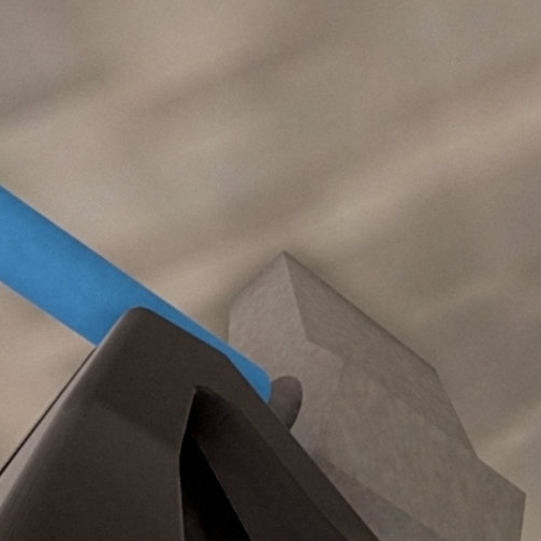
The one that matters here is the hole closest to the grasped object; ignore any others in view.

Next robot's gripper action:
Move the grasped object 8.4 mm farther from the camera. Then guide it straight in.
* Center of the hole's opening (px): x=269, y=416
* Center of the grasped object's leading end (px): x=248, y=404
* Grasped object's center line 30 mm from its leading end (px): x=60, y=274
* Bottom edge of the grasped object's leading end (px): x=228, y=435
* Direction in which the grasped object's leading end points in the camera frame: [0.73, 0.56, 0.39]
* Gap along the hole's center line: 8.4 mm
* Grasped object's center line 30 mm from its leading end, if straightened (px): x=58, y=277
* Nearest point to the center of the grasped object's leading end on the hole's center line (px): x=225, y=387
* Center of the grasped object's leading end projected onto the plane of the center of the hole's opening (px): x=294, y=435
